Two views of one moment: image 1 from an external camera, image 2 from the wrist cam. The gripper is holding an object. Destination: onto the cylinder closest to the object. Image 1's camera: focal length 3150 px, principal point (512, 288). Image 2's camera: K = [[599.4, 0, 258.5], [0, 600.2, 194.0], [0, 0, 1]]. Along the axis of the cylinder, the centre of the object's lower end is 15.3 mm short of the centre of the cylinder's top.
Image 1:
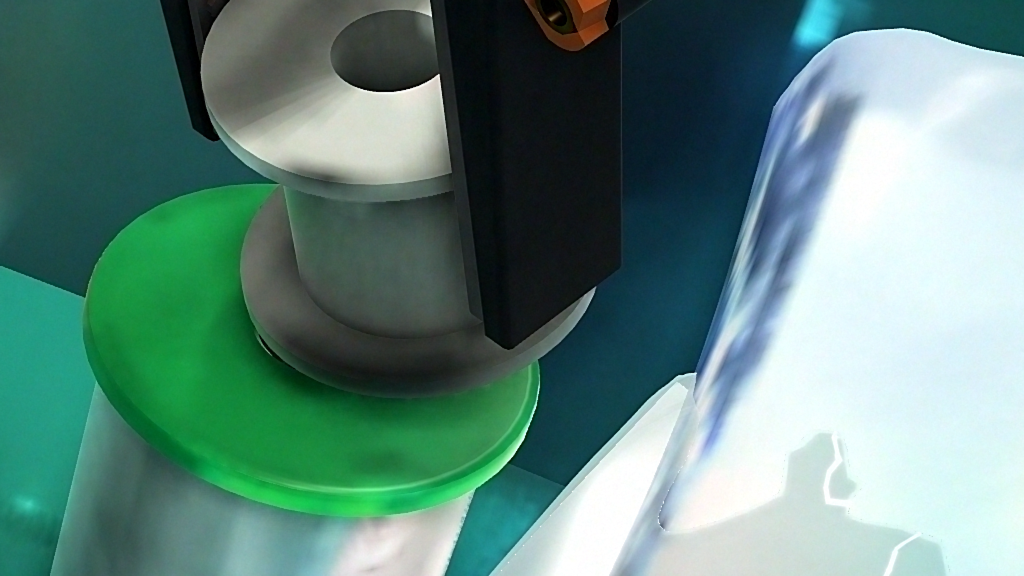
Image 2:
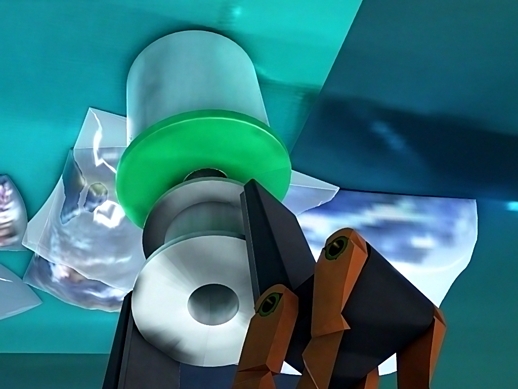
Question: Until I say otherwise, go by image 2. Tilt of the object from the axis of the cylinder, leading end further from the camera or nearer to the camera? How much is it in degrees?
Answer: 19° further
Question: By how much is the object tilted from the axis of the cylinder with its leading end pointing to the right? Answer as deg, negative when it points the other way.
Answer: 4
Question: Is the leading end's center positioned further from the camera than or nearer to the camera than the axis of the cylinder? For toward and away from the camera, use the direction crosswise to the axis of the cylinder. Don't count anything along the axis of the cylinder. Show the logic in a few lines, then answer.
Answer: Image 2: leading end at (211, 238), cylinder at (205, 186)
Image 1: leading end at (421, 264), cylinder at (317, 330)
Let g be the gap along the axis, d the offset away from image 2's camera, and s the offset to the right in image 2
s ≈ -1.0 mm
In image 2 it looks 18.9 mm out along the axis: 0.71 g + 0.71 d = 18.9
In image 1 it looks 11.4 mm across the axis (right is positive): 0.97 d - 0.23 s = 11.4
Solving: g = 15.1 mm, d = 11.5 mm
Answer: further
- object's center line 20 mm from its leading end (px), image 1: (407, 160)
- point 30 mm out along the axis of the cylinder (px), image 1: (363, 167)
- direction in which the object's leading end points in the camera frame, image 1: [0.08, 0.69, 0.72]
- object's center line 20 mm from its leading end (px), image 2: (212, 269)
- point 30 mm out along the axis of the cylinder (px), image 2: (216, 249)
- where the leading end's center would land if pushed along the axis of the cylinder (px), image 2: (206, 207)
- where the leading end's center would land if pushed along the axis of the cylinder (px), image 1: (397, 345)
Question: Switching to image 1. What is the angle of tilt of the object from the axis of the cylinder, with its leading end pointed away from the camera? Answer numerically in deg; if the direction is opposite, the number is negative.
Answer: 9
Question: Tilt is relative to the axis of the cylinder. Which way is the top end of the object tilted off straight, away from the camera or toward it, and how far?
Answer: Toward the camera, 9 degrees
